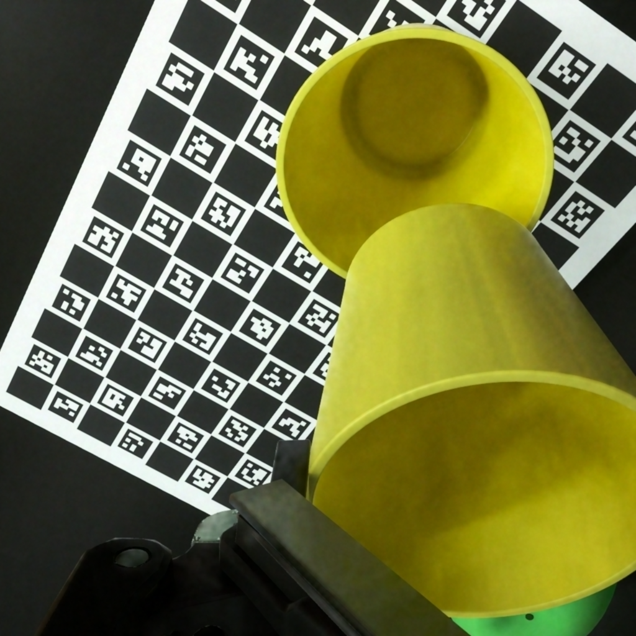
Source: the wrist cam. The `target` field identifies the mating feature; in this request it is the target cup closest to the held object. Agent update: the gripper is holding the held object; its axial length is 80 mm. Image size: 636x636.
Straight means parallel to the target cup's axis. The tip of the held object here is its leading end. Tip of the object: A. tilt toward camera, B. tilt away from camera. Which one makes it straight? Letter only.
B
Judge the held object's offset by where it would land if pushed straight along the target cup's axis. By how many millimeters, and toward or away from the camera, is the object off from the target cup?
31 mm away from the camera.
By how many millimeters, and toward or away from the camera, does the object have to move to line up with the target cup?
31 mm toward the camera.
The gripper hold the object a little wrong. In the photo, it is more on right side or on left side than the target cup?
Right side
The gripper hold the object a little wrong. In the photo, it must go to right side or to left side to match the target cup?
Left side
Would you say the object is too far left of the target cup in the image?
No
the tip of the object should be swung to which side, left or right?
right
